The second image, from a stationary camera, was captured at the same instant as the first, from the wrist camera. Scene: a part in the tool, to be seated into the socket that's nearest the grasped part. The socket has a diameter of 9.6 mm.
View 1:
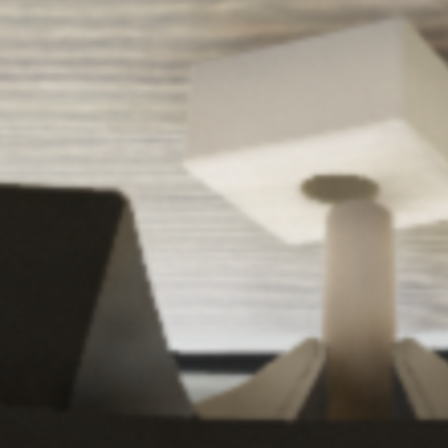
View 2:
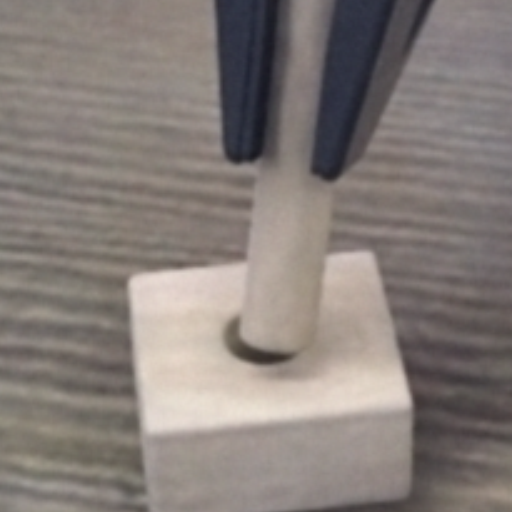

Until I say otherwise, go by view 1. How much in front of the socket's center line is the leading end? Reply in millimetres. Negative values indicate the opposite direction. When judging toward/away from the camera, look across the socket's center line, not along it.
-3.4
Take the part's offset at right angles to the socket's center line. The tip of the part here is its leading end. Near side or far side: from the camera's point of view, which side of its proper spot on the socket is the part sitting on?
Far side
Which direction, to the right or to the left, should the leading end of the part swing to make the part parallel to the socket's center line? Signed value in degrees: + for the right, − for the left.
0
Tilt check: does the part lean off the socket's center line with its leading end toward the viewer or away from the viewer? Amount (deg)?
Away, 21 degrees
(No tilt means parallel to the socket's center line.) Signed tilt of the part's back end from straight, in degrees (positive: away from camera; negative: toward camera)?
-21°
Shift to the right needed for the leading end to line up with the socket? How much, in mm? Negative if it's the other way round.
-2.5
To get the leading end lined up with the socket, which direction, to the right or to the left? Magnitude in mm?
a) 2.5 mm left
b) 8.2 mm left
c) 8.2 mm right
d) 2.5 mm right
a
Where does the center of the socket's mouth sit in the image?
(339, 191)
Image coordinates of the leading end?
(359, 219)
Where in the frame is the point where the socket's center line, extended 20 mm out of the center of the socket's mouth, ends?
(336, 339)
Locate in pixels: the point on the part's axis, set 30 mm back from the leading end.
(357, 406)
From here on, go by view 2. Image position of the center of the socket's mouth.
(266, 333)
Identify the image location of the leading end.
(277, 340)
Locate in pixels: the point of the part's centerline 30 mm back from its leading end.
(305, 90)
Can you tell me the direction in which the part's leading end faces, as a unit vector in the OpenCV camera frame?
[-0.13, 0.96, 0.25]
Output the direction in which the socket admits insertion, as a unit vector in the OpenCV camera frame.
[-0.05, 0.81, 0.58]
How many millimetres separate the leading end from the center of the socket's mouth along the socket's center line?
2.4 mm
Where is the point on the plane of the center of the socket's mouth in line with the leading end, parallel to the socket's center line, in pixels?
(277, 356)
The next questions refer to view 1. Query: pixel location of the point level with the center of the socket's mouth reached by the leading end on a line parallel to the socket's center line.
(359, 202)
